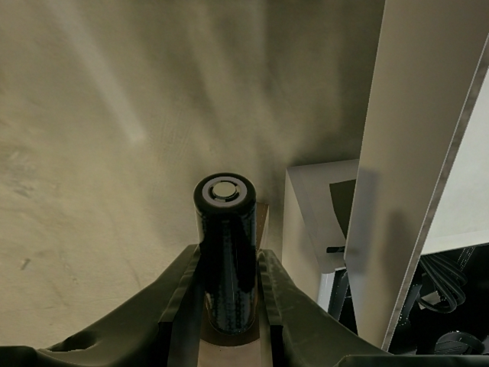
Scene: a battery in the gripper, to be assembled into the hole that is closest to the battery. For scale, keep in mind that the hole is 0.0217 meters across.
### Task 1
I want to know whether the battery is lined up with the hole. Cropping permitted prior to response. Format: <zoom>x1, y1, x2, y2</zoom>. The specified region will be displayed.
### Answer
<zoom>110, 157, 320, 367</zoom>
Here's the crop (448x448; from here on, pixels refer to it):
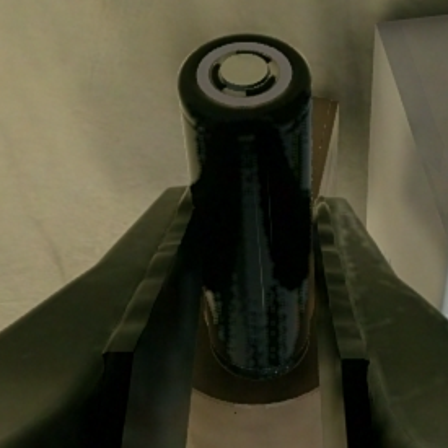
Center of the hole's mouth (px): (258, 301)
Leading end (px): (259, 337)
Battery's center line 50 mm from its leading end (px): (250, 149)
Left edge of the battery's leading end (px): (209, 341)
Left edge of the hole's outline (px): (202, 306)
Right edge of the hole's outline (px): (314, 295)
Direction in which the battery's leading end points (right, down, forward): [0.01, 0.76, 0.65]
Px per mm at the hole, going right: 5.2
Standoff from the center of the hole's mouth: 2 mm
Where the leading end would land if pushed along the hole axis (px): (260, 343)
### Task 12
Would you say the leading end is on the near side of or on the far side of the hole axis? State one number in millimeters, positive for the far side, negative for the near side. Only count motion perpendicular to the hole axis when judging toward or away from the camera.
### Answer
-9
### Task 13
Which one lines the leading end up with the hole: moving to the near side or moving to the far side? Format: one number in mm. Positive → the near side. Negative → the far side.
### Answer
-9
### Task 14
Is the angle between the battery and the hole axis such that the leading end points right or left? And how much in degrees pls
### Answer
Left, 1°
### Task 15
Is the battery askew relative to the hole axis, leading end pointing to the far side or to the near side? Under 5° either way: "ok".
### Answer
ok
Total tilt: 2°
